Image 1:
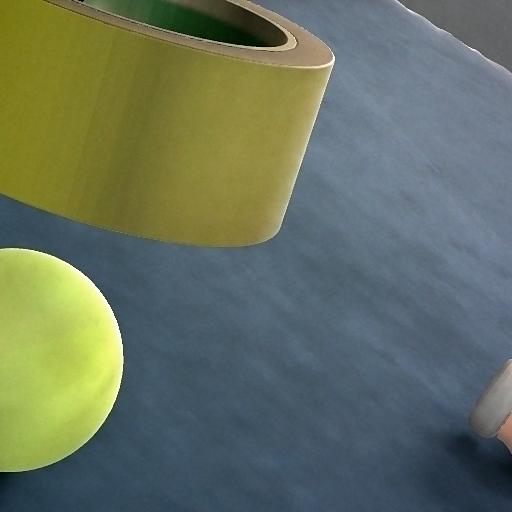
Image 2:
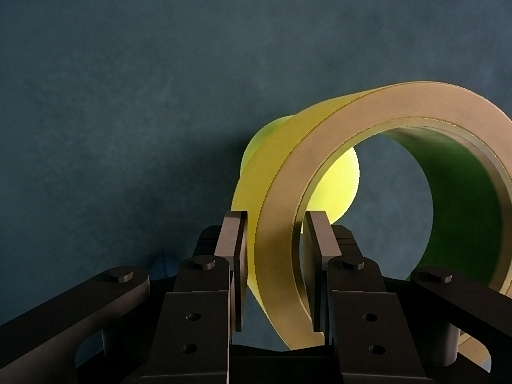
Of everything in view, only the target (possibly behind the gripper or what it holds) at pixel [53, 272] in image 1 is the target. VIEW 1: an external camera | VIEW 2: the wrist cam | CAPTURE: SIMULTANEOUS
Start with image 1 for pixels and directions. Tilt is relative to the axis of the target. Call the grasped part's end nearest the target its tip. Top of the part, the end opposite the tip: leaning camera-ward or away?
Away

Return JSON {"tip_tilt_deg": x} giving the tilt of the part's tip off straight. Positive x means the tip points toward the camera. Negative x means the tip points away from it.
{"tip_tilt_deg": 9}

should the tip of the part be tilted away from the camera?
yes

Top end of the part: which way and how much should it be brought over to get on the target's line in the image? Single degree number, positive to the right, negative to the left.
9°
